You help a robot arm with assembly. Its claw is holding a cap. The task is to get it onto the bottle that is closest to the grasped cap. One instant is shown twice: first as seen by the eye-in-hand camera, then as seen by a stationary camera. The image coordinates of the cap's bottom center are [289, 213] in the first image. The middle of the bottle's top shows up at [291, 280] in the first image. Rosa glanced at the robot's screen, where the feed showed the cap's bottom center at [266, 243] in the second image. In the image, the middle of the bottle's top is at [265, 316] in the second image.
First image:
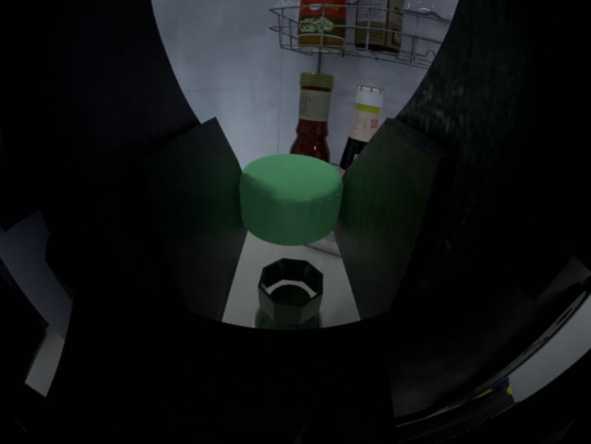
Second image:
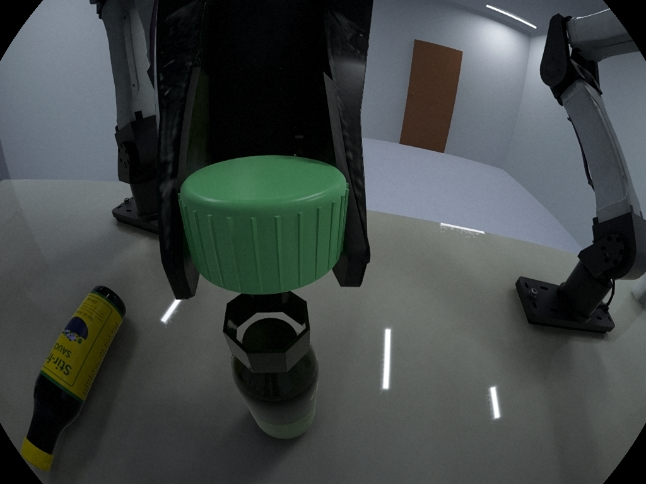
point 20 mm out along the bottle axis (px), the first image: [294, 246]
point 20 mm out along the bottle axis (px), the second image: [259, 274]
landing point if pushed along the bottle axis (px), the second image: [274, 324]
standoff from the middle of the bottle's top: 33.3 mm
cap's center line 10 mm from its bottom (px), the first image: [290, 191]
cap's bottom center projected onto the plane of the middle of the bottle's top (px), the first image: [286, 274]
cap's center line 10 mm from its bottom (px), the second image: [264, 205]
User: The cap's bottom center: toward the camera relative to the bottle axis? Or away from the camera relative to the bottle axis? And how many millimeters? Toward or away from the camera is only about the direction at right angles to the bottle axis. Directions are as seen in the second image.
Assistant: 3.6 mm toward
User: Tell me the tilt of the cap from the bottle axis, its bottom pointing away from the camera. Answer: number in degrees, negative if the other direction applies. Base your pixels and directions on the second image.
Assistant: -4
